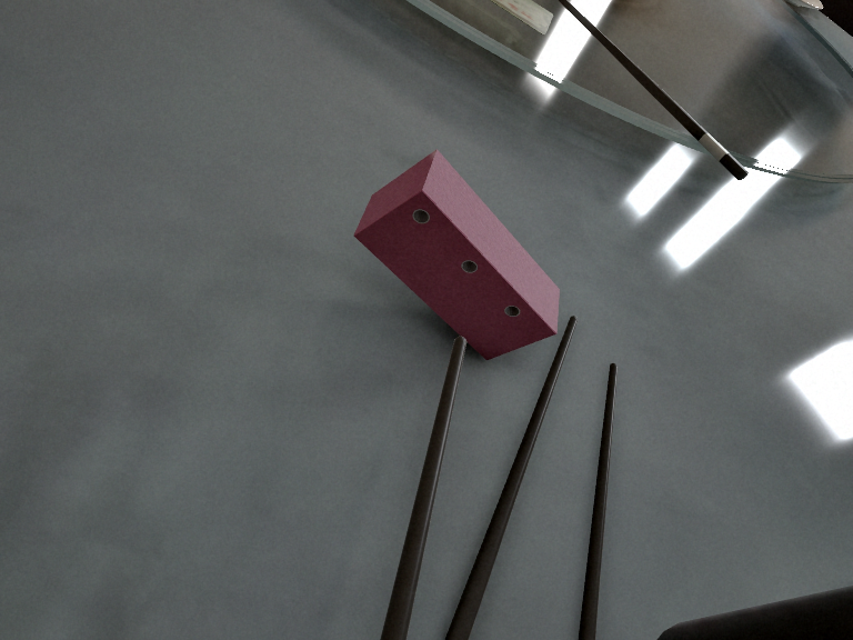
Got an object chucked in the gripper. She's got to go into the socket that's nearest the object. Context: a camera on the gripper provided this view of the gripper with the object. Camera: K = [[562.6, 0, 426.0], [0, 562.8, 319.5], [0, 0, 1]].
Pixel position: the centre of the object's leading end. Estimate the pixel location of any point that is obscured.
(461, 339)
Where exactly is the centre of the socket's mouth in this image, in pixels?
(469, 266)
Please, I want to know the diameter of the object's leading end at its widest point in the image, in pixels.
12 px
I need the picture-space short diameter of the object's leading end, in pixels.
9 px
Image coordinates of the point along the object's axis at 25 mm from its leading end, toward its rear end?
(448, 392)
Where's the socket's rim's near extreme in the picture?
(470, 261)
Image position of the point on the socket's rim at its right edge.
(476, 268)
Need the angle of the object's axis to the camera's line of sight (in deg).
45°
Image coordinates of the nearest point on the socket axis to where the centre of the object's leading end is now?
(454, 331)
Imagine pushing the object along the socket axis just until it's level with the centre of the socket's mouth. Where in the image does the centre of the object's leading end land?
(474, 274)
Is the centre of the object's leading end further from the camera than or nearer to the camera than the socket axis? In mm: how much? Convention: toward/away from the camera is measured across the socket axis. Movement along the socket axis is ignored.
further, 3.3 mm
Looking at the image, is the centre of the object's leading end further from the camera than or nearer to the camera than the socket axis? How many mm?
further, 3.3 mm
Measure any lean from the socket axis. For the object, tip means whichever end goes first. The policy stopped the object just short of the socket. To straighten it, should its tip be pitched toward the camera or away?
Its tip should be pitched toward the camera.
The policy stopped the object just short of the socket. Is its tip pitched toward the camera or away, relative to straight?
Its tip is pitched away from the camera.
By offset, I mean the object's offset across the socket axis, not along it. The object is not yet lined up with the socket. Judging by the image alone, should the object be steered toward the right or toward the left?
Toward the left
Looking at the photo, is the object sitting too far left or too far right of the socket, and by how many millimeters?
Too far right, 2.7 mm
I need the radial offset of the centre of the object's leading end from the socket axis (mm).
4.3 mm
